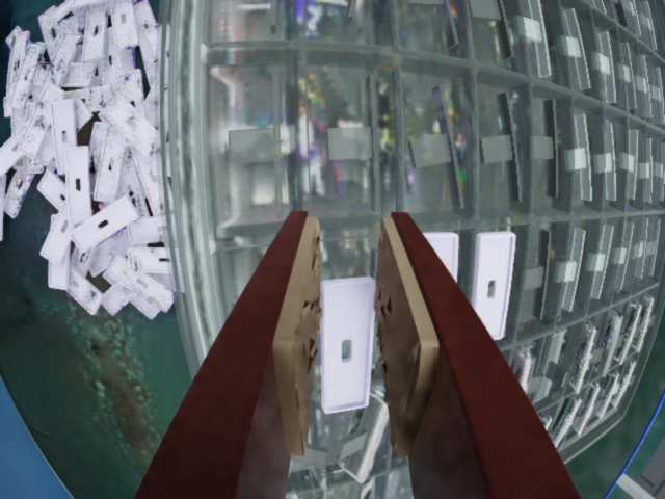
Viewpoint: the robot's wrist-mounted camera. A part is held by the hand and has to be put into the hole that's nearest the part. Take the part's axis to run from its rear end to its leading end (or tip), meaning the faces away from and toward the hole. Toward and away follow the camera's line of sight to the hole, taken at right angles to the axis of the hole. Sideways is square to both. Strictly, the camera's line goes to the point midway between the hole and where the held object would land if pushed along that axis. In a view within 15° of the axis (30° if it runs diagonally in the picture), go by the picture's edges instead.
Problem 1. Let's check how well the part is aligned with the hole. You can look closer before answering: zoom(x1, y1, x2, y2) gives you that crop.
zoom(180, 170, 480, 470)
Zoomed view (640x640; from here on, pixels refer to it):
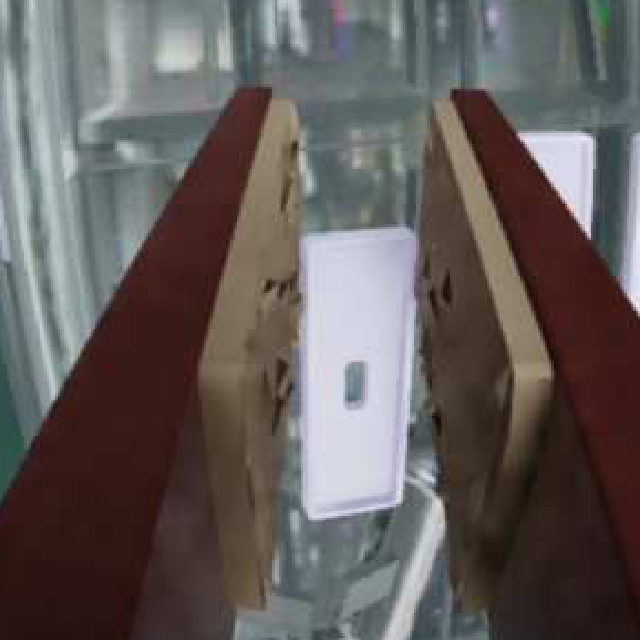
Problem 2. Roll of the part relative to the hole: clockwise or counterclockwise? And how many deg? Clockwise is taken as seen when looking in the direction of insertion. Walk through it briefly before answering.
Across its leading end, its midline runs from [299, 385] to [402, 371]
Matched to the hole, that would run from [299, 386] to [402, 370]
So it's rolled about 2° clockwise
Final answer: clockwise, 2°
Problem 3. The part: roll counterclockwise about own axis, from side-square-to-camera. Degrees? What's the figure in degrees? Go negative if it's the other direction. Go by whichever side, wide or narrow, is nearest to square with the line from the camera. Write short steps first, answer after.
Across its leading end, its midline runs from [299, 385] to [402, 371]
Square to the camera, that would run from [304, 403] to [398, 353]
So it's rolled about 25° clockwise
Final answer: -25
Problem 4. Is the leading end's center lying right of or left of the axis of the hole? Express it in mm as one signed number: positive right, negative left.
-6.7
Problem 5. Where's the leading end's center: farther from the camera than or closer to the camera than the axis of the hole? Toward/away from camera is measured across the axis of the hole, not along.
farther
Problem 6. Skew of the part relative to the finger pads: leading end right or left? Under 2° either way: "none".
left
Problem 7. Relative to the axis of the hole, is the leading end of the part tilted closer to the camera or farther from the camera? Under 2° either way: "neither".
neither
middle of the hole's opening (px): [380, 317]
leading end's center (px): [352, 378]
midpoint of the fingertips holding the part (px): [359, 202]
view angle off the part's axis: 36°
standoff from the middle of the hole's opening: 4.8 mm
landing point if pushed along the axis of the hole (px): [340, 359]
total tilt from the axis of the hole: 2°
